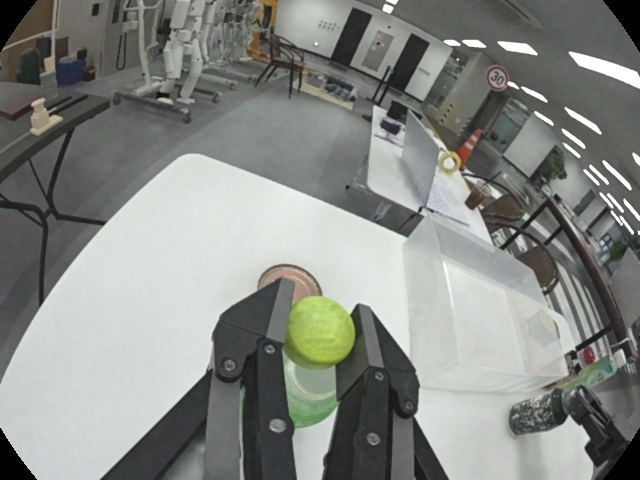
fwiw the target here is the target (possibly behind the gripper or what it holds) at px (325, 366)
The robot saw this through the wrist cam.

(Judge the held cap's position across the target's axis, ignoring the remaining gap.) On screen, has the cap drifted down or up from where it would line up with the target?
Up
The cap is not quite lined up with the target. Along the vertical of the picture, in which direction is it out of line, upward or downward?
Upward
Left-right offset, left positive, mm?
12.4 mm
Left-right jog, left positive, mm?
-12.4 mm
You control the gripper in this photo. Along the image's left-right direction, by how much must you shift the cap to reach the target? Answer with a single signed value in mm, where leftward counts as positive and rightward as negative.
-12.4 mm
